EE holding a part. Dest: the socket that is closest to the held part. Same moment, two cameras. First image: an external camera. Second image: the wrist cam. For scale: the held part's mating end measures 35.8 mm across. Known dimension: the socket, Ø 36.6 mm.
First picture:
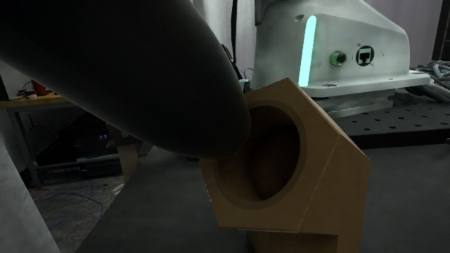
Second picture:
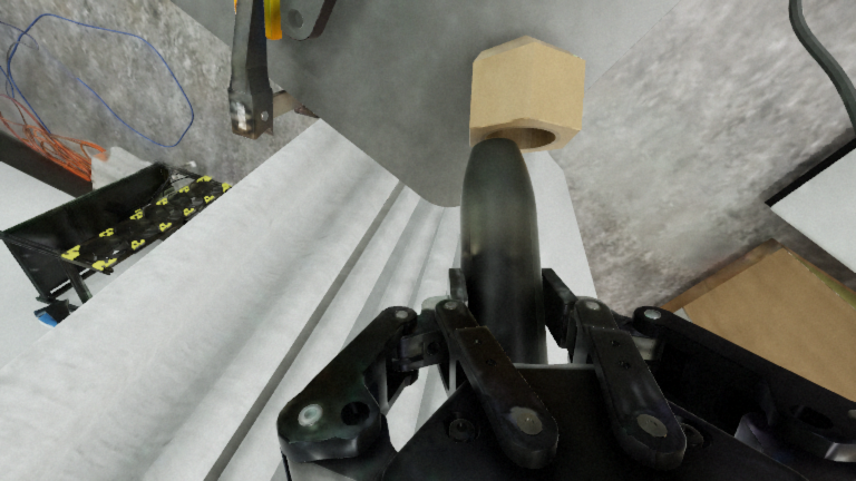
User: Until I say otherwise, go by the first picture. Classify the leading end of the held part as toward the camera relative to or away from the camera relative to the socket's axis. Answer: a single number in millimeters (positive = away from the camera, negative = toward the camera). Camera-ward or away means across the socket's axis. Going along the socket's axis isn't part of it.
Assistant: 13.2
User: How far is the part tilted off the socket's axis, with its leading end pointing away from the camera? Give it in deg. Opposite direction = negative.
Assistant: 5
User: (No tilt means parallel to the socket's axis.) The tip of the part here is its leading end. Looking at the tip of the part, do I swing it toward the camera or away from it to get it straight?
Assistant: Toward
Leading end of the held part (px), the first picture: (224, 132)
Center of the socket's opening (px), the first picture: (253, 151)
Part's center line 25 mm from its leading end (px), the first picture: (184, 96)
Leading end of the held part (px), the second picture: (494, 147)
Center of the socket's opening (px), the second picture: (519, 139)
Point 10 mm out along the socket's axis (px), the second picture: (518, 158)
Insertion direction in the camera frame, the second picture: [0.06, -1.00, 0.00]
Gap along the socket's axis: 5.2 mm
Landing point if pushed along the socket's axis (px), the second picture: (494, 138)
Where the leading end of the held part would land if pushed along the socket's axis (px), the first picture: (232, 136)
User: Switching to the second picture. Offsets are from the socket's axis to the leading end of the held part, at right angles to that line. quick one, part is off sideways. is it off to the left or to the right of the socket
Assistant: to the left
